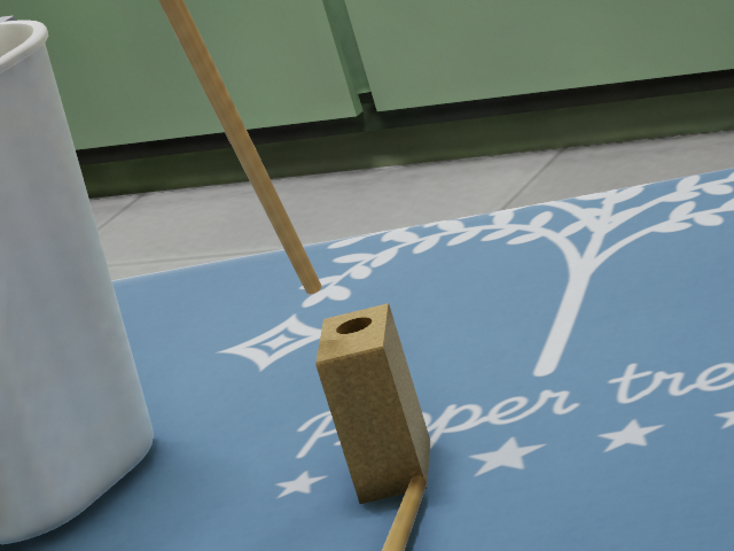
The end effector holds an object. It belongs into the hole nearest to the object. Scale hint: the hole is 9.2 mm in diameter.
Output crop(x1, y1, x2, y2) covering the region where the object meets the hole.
crop(200, 140, 460, 400)
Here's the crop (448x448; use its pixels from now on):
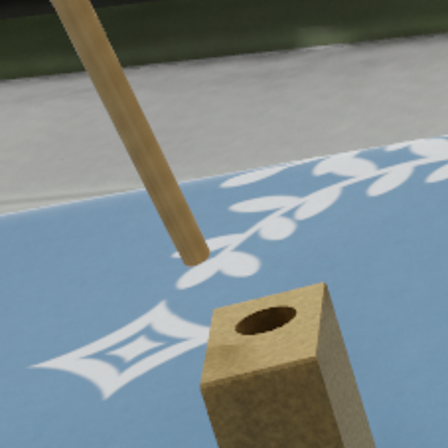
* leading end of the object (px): [198, 260]
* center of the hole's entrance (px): [265, 320]
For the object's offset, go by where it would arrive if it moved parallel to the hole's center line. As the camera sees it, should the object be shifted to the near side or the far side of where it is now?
the far side
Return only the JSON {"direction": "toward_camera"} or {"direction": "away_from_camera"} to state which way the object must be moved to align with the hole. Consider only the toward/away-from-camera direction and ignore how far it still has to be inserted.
{"direction": "away_from_camera"}
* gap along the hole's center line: 12.8 mm
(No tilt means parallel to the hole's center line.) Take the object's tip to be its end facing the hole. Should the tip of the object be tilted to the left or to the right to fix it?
The tip should be tilted to the left.
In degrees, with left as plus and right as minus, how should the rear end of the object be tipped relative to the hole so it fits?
-8°
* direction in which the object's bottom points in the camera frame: [0.41, 0.83, 0.37]
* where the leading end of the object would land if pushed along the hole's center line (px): [223, 341]
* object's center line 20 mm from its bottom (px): [139, 140]
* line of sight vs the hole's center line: 69 degrees
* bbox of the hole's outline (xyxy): [234, 306, 296, 334]
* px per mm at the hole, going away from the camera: 2.5
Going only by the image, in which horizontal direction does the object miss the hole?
Leftward
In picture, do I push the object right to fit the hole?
Yes
